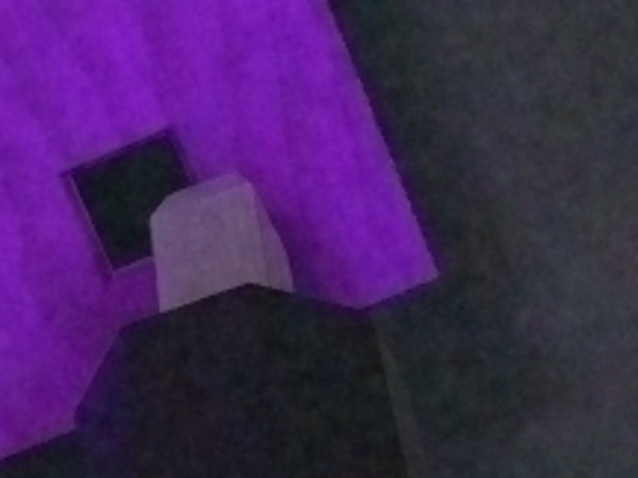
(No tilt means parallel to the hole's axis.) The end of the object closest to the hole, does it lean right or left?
It leans left.
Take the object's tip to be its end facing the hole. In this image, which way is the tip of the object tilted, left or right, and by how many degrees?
Left, 6 degrees
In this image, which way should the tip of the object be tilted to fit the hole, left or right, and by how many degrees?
Right, 6 degrees
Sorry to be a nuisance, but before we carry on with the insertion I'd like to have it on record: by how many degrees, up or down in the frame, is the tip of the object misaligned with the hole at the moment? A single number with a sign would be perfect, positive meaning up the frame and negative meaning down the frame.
+35°
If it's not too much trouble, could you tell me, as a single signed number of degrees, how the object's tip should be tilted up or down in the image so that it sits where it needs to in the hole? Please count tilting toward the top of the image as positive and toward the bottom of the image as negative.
-35°
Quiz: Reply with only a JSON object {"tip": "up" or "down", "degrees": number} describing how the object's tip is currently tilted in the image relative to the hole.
{"tip": "up", "degrees": 35}
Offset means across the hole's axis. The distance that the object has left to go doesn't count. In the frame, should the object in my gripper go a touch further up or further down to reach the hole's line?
down
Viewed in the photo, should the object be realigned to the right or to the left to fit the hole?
Left
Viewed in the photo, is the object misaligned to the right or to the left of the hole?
Right
